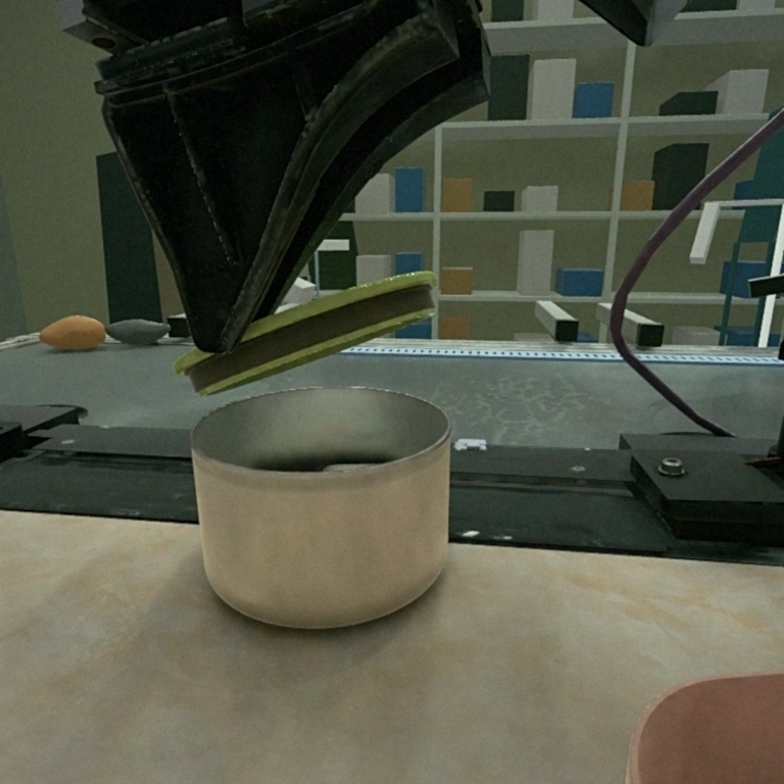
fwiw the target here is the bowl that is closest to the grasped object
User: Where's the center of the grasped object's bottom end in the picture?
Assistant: (320, 355)
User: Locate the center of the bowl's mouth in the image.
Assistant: (323, 422)
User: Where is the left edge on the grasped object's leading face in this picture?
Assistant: (202, 397)
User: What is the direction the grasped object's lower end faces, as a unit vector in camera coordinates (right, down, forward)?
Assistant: [0.34, 0.94, 0.07]
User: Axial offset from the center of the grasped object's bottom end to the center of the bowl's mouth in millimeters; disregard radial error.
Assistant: 30.8 mm
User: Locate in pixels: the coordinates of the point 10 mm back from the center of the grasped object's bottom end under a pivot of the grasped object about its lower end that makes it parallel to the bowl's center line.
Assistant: (319, 332)
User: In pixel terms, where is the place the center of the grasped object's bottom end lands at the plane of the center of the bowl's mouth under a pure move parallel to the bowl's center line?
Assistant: (322, 422)
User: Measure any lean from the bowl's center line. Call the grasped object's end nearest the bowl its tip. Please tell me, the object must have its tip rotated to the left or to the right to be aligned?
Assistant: To the left.
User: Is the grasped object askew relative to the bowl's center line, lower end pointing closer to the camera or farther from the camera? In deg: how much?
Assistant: 13.3° closer
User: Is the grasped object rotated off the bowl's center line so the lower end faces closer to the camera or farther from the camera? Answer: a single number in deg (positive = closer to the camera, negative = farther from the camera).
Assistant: 13.3
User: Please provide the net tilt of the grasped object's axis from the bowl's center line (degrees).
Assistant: 22.5
